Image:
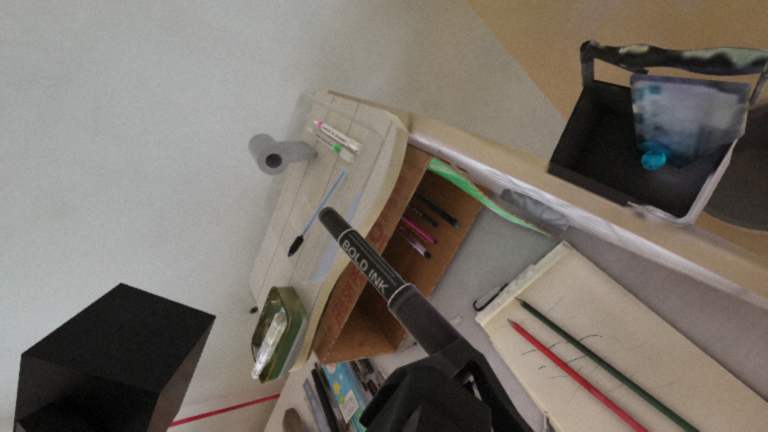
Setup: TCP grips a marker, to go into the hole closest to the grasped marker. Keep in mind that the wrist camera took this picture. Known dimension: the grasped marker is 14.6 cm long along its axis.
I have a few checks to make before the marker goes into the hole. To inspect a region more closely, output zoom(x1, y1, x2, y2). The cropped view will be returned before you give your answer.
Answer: zoom(210, 80, 400, 270)
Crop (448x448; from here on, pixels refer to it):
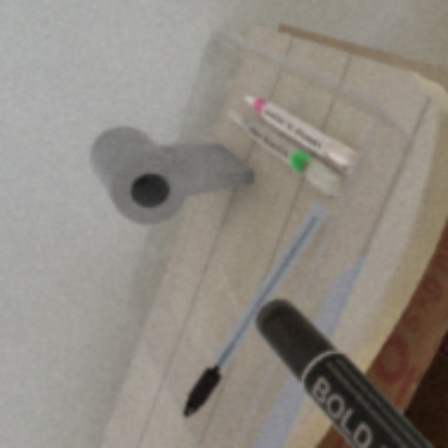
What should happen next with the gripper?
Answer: Tilt the marker's tail end 6 degrees to the left and 9 degrees toward the top of the picture, pivoting on its leading end. Move the marker 3.2 mm to the left and 8.1 mm toward the bottom of the picture. Then push it straight in.
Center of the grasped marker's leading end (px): (271, 312)
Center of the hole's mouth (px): (150, 190)
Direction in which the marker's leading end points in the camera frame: [-0.61, -0.55, 0.56]
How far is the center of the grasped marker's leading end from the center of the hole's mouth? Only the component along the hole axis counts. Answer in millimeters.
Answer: Hard to tell at this size: roughly 125 to 162 mm. A closer look would settle it.
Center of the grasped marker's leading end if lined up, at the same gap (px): (265, 335)
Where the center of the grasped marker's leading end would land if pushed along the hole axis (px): (153, 173)
